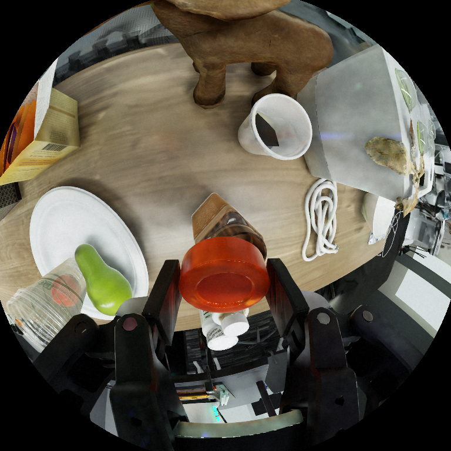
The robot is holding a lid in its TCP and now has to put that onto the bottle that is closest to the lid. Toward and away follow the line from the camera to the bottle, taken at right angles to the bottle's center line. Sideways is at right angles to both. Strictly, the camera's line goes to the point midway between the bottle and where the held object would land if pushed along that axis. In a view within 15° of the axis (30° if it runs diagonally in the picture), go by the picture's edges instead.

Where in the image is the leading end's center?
x=223, y=269

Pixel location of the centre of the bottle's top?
x=240, y=258

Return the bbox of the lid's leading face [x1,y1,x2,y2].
[181, 235, 263, 293]

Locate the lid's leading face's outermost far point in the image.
x=236, y=291

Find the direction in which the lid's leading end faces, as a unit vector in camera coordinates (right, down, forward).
[-0.06, -0.52, 0.85]

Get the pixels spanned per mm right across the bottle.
1.6

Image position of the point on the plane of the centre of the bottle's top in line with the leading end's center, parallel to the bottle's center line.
x=218, y=256

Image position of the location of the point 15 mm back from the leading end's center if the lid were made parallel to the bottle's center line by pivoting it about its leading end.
x=230, y=287

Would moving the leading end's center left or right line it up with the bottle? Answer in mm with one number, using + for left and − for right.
-12

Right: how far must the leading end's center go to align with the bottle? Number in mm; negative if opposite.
12

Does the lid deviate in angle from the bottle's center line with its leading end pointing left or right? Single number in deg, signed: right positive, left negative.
13

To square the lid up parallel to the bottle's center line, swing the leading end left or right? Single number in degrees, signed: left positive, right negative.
13

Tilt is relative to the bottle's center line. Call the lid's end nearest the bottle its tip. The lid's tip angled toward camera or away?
toward

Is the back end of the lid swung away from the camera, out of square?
Yes

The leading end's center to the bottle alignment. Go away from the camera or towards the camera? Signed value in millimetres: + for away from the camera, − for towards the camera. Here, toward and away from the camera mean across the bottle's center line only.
9

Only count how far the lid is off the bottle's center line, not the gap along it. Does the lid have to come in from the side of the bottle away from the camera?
No
